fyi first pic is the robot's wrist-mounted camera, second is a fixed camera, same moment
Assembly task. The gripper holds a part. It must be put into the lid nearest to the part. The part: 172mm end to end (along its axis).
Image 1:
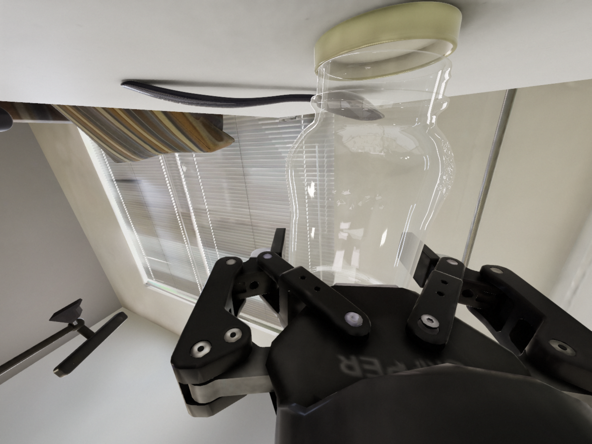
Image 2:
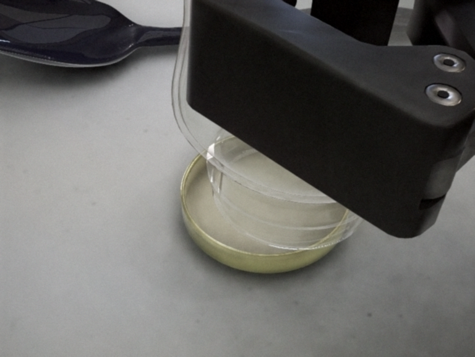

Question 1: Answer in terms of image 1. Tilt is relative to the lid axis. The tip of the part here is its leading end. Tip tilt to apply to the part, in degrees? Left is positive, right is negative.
+7°
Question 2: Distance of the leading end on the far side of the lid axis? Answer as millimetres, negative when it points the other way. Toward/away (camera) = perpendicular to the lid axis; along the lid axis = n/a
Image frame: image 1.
-11.0
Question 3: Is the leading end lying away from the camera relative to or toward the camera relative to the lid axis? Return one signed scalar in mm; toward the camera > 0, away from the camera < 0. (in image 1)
11.0
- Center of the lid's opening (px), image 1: (378, 65)
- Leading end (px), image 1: (379, 69)
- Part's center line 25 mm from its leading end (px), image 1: (370, 126)
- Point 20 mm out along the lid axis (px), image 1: (375, 108)
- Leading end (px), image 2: (290, 194)
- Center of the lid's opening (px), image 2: (265, 188)
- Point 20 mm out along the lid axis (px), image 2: (267, 151)
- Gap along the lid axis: 4.1 mm
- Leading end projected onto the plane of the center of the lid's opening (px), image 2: (289, 201)
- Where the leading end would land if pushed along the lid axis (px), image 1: (380, 58)
